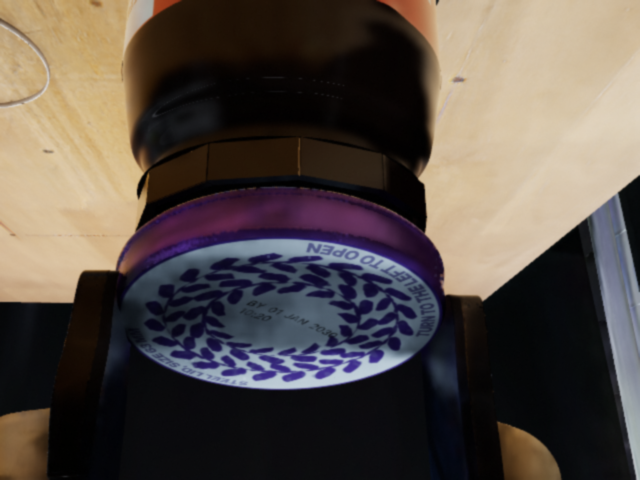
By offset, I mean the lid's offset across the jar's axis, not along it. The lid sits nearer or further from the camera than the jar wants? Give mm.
Further, 3.0 mm.
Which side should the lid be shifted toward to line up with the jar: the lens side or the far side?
the lens side
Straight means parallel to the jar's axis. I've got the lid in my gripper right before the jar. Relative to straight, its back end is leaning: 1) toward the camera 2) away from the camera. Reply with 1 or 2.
1
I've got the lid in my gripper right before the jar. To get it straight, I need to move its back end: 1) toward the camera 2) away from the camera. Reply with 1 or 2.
2
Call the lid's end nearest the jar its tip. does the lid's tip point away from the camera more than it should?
yes
